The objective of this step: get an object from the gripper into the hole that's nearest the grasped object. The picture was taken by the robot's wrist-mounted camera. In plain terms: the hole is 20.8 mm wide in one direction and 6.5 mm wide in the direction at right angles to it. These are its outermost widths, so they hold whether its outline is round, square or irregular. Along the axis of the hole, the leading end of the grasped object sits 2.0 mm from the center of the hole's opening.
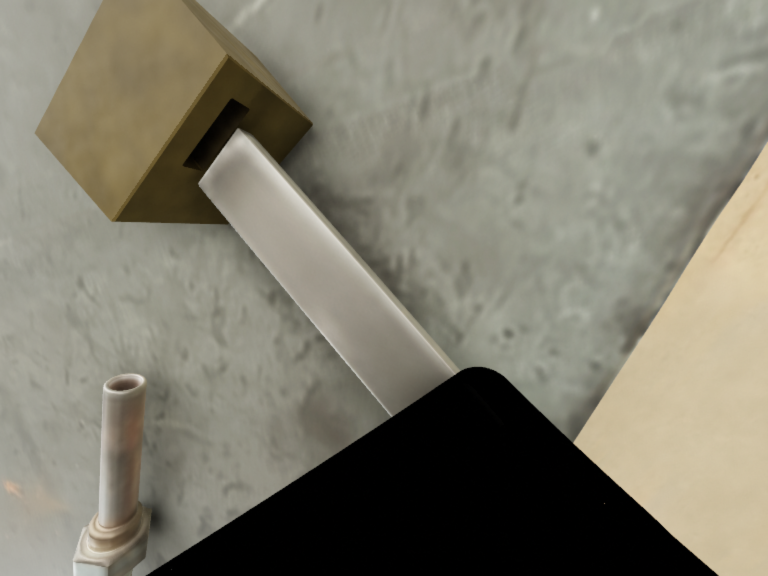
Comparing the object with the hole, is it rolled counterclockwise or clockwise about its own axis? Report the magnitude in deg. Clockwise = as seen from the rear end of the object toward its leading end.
counterclockwise, 0.5°
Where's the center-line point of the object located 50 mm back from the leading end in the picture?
(348, 302)
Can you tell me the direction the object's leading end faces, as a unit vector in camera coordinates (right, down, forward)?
[-0.66, -0.75, 0.05]
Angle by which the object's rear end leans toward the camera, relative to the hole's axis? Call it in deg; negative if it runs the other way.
3.8
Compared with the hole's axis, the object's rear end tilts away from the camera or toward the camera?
toward
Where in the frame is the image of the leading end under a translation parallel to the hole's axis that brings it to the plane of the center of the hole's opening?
(218, 152)
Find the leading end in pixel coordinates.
(223, 158)
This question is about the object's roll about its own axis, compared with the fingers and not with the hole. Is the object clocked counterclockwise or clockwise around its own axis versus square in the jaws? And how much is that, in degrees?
clockwise, 0.3°
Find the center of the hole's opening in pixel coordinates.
(216, 137)
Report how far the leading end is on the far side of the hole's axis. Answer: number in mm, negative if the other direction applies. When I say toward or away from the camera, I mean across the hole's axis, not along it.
5
